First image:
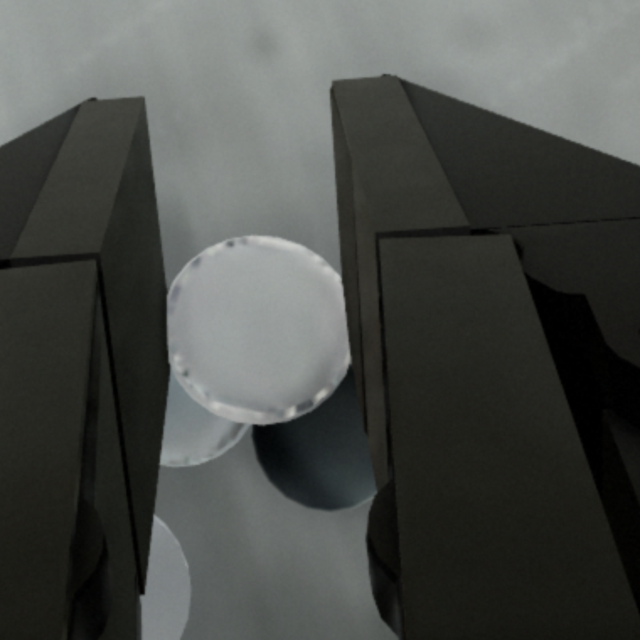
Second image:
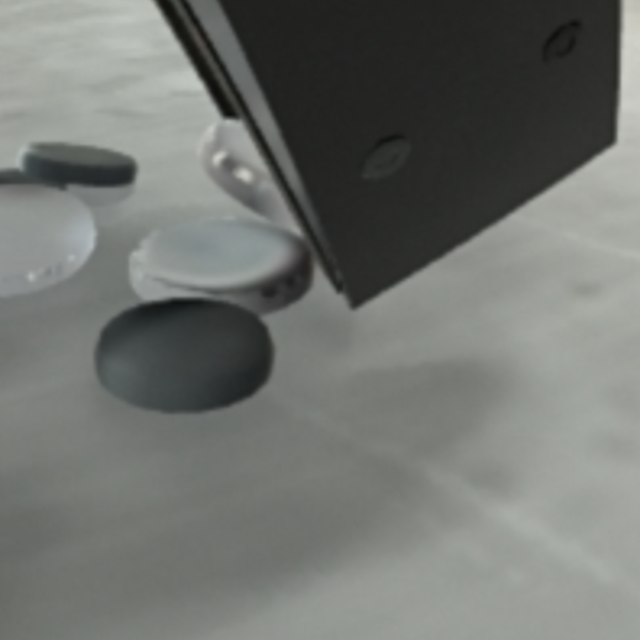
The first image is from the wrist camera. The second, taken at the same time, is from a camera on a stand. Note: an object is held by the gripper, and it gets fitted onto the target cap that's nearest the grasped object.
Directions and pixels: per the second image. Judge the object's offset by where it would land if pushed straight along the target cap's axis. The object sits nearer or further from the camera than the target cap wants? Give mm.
Nearer, 8.6 mm.
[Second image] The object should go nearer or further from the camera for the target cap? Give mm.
Further, 8.6 mm.
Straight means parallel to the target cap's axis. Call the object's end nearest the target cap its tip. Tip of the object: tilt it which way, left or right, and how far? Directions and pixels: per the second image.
23.7° to the right
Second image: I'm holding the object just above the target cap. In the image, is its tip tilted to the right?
No
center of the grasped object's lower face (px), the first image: (258, 330)
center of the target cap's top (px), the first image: (174, 376)
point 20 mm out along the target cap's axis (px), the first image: (143, 392)
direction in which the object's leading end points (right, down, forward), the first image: [0.08, 0.54, 0.84]
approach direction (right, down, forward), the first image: [0.15, 0.16, 0.98]
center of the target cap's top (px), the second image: (222, 250)
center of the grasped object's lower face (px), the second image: (296, 193)
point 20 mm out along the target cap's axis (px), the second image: (214, 56)
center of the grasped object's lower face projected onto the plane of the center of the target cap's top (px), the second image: (294, 289)
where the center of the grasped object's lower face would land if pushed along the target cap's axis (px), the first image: (264, 327)
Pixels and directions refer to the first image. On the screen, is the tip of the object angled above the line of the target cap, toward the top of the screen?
No
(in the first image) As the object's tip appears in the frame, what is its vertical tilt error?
Tip tilted down
